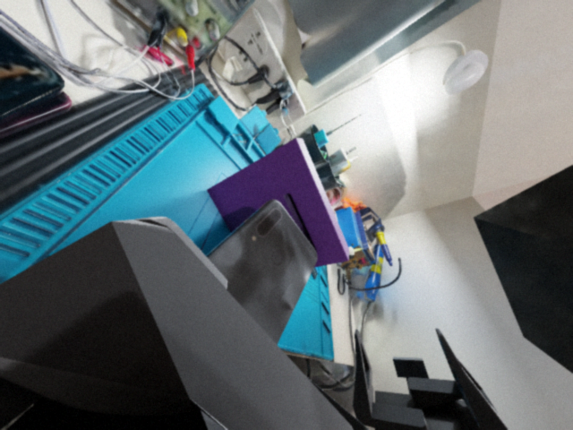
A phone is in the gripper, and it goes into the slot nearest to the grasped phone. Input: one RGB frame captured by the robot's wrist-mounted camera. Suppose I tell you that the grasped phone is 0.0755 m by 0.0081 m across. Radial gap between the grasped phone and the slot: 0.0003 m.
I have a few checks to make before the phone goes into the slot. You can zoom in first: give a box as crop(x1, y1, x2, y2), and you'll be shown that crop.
crop(180, 120, 390, 330)
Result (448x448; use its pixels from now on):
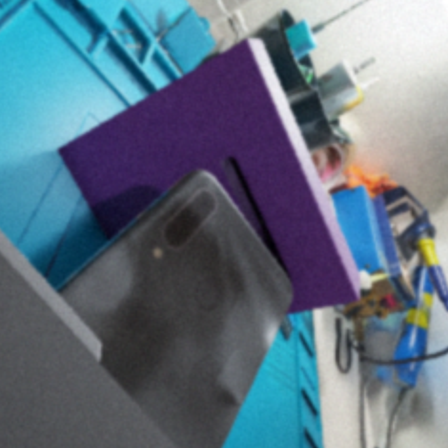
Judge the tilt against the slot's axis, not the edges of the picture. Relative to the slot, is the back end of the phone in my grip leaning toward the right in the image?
No
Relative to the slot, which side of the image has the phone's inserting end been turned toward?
Right
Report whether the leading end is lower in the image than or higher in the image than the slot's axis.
Higher
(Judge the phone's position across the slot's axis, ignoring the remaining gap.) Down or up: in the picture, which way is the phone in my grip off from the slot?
up
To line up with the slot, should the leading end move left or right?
Left
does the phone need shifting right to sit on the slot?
no
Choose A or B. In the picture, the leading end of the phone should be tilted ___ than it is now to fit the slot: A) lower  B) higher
A
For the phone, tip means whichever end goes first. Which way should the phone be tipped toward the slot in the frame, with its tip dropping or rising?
dropping
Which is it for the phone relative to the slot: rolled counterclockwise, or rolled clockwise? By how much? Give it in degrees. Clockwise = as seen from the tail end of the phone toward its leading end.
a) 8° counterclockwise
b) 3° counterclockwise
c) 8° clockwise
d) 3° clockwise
a
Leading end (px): [248, 230]
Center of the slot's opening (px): [257, 224]
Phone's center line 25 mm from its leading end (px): [222, 266]
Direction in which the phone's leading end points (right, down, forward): [0.47, -0.54, 0.70]
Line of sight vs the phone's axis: 47°
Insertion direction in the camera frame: [0.33, -0.35, 0.87]
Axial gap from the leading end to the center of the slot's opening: 24 mm
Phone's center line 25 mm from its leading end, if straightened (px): [230, 256]
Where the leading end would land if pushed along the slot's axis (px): [261, 210]
